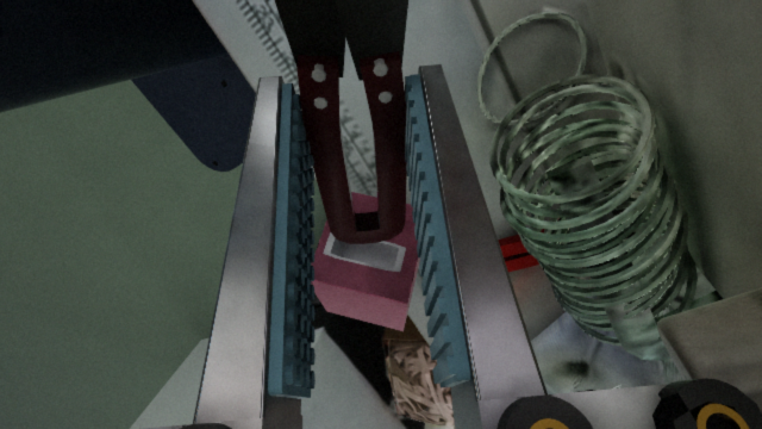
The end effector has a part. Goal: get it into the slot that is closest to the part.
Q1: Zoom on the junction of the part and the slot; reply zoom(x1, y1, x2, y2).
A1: zoom(150, 0, 530, 380)
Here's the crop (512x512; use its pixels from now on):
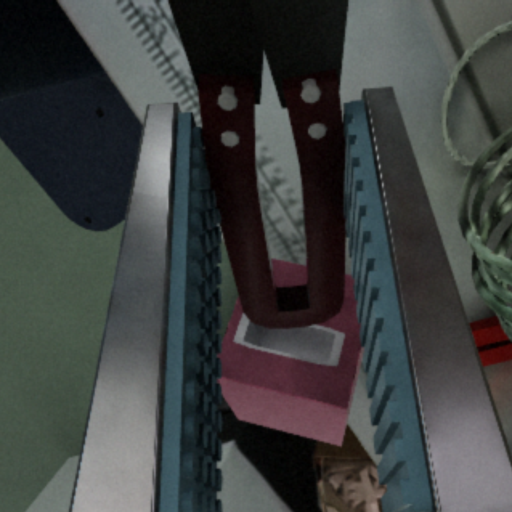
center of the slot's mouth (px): [289, 337]
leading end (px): [295, 315]
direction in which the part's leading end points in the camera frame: [0.03, 0.57, 0.82]
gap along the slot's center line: 15.8 mm
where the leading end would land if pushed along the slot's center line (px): [297, 338]
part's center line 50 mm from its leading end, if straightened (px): [280, 195]

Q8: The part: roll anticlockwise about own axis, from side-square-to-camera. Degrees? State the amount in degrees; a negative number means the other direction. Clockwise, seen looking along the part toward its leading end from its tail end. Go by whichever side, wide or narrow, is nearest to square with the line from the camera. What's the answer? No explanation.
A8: -1

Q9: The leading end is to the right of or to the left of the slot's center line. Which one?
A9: right

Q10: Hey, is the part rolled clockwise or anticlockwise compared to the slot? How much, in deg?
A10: anticlockwise, 20 degrees

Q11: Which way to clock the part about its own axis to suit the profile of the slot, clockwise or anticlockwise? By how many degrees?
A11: clockwise, 20 degrees

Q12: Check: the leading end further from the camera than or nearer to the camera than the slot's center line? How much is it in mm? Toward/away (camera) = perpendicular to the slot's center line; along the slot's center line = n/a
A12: nearer, 0.7 mm

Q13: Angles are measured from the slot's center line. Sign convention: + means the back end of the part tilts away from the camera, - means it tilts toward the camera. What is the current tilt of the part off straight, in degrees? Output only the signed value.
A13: +8
